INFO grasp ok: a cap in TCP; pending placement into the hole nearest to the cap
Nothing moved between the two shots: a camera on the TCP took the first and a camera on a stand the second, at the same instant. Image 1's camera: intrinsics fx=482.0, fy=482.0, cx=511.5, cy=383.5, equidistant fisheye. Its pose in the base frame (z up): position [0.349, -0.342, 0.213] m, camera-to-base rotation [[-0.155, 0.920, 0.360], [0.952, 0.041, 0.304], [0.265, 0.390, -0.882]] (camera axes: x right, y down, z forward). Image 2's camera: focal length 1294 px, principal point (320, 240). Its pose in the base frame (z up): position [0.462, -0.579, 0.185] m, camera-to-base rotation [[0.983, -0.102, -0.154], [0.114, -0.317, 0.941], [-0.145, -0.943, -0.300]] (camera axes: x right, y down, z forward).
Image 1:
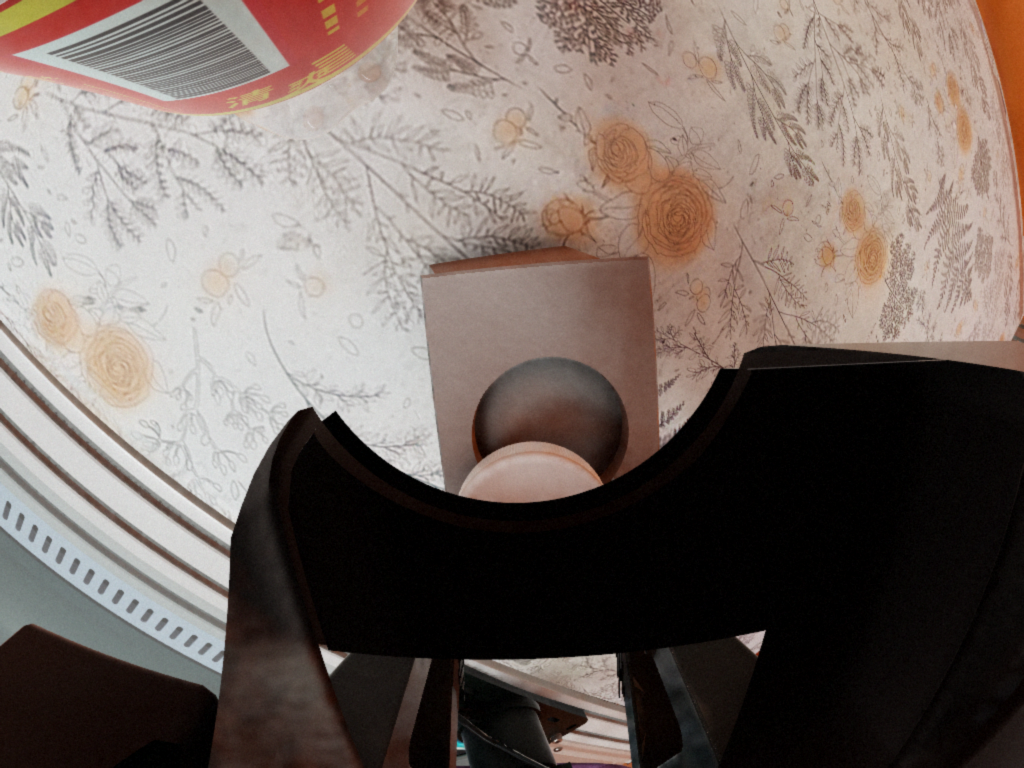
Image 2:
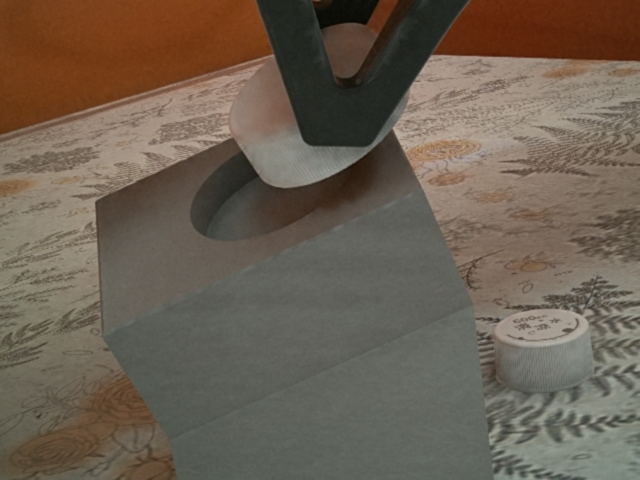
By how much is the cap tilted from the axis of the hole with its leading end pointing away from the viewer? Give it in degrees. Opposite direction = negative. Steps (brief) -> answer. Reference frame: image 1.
Leading end at (532, 517)
10 mm back along its center line: (533, 529)
If it were straight, that would be at (533, 534)
The difference has a component of 5.4 px toward the viewer
At about 3.75 px/mm, that's 5.4 / 3.75 = 1.4 mm
Its rear end leans asin(1.4 / 10) = 8° that way, so its leading end points away from the viewer
=> 8
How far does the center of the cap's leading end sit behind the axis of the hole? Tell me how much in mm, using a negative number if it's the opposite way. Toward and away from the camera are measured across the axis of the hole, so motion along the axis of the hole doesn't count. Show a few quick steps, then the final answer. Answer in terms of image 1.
Image 1: leading end at (532, 517), hole at (551, 436)
Image 2: leading end at (332, 125), hole at (271, 181)
Let g be the gap along the axis, d the offset away from image 1's camera, and s the offset to the right in image 1
s ≈ -7.6 mm
In image 1 it looks 19.1 mm out along the axis: 0.27 g + 0.96 d + 0.11 s = 19.1
In image 2 it looks 4.8 mm out along the axis: 0.87 g - 0.02 d + 0.49 s = 4.8
Solving: g = 10.2 mm, d = 17.9 mm
=> 17.9
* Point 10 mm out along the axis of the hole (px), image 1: (553, 446)
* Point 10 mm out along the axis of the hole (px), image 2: (254, 147)
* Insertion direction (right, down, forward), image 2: [0.38, 0.75, 0.53]
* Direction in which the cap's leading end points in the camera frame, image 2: [0.51, 0.69, 0.51]
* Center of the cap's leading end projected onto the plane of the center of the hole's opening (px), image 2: (349, 161)
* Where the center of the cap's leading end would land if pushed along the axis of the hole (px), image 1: (531, 502)
